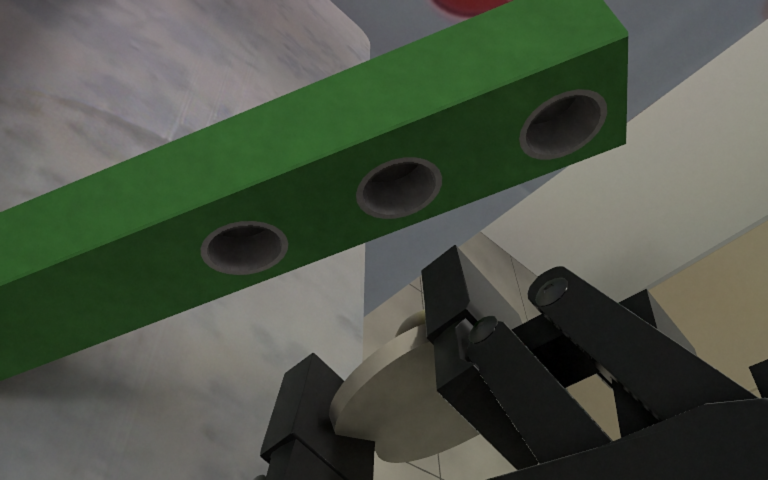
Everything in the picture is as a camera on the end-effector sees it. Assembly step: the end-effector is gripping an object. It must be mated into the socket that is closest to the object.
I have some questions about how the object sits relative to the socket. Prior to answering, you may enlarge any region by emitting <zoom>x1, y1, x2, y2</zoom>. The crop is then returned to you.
<zoom>260, 80, 540, 360</zoom>
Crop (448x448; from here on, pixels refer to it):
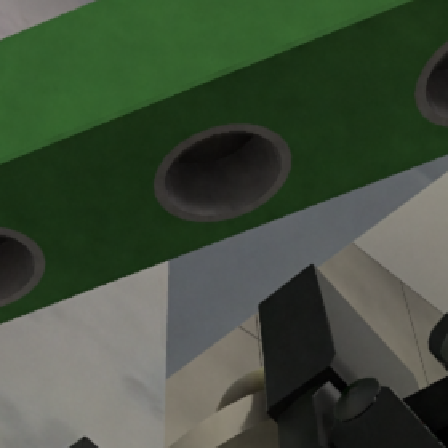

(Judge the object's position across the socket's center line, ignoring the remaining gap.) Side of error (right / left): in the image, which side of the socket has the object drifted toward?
Left

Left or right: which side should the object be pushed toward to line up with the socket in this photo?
right

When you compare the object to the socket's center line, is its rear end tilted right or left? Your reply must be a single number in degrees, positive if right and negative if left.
8.2

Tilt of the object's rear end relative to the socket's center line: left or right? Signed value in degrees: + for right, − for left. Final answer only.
8.2

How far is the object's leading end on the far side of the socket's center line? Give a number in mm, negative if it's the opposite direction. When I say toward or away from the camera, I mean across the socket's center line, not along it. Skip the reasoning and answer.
7.6

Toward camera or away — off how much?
7.6 mm away from the camera.
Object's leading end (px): (256, 384)
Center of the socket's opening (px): (223, 175)
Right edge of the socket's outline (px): (281, 157)
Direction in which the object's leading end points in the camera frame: [-0.36, -0.72, 0.59]
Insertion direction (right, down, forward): [-0.22, -0.77, 0.60]
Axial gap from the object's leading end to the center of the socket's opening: 25.3 mm
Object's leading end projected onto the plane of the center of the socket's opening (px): (206, 220)
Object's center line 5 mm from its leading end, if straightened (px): (267, 421)
